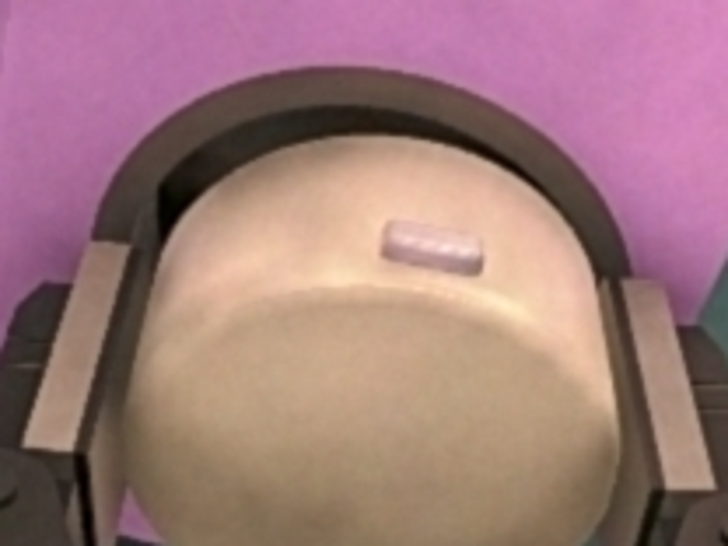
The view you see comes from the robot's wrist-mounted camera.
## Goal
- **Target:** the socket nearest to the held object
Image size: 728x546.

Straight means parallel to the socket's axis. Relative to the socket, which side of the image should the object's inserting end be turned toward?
Right
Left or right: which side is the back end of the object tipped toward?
Right
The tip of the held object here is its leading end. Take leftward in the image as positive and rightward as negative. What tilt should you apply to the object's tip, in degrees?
-4°
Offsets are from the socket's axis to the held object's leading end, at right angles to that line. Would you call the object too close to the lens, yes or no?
Yes
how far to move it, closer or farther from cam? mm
farther, 1 mm
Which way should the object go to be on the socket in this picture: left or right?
left
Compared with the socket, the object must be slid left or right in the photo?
Left
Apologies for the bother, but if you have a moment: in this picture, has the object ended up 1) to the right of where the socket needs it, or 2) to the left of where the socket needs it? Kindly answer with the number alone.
1
